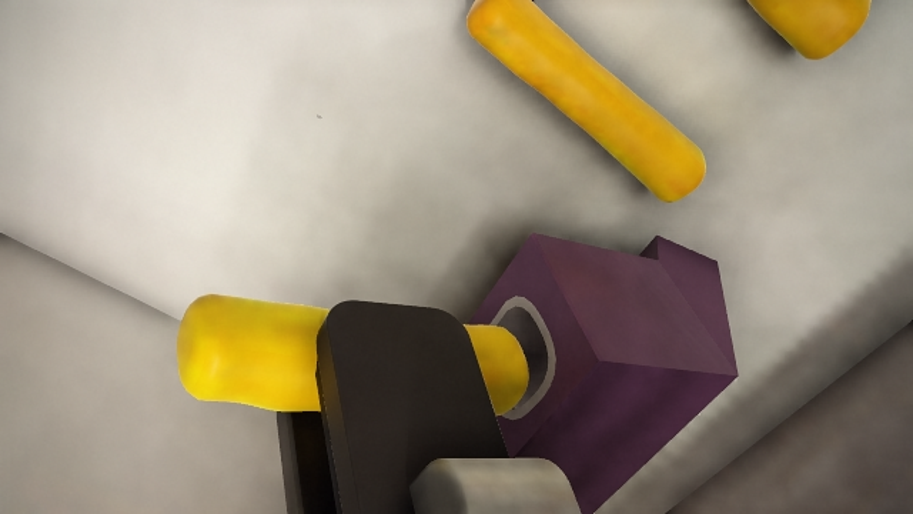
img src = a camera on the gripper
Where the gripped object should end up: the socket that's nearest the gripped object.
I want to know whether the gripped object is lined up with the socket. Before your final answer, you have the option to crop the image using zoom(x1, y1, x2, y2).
zoom(210, 44, 680, 514)
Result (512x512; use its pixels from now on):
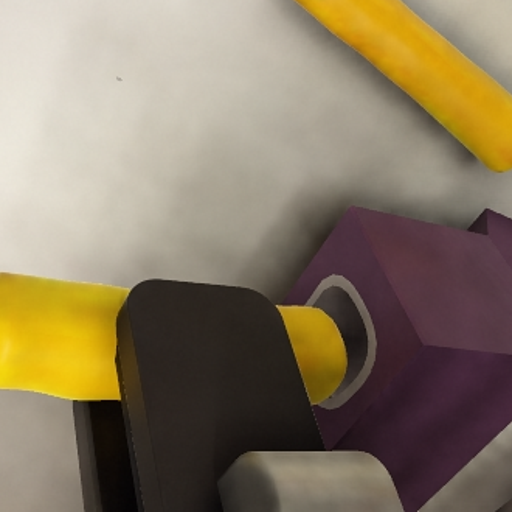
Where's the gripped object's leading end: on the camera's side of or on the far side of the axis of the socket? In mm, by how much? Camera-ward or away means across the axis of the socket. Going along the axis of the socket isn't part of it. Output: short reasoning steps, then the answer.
Leading end at (326,356), socket at (330,340)
Gap along the axis ≈ 6.1 mm
Pushed straight in, it lands at (358,359)
Its miss has a component of 28.8 px towards the camera
Scale that way ≈ 3.88 px/mm
Offset = 28.8 / 3.88 = 7.4 mm
So: Camera's side, 7.4 mm
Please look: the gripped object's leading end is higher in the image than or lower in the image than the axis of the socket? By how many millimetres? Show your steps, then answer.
Leading end at (326,356), socket at (330,340)
Gap along the axis ≈ 6.1 mm
Pushed straight in, it lands at (358,359)
Its miss has a component of 16.0 px down in the image
Scale that way ≈ 6.32 px/mm
Offset = 16.0 / 6.32 = 2.5 mm
So: Lower, 2.5 mm
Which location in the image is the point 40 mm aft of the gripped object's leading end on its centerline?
(71,335)
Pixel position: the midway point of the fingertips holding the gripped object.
(178,340)
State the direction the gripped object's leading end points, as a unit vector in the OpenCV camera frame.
[0.85, 0.15, 0.51]
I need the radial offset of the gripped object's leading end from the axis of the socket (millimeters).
7.8 mm
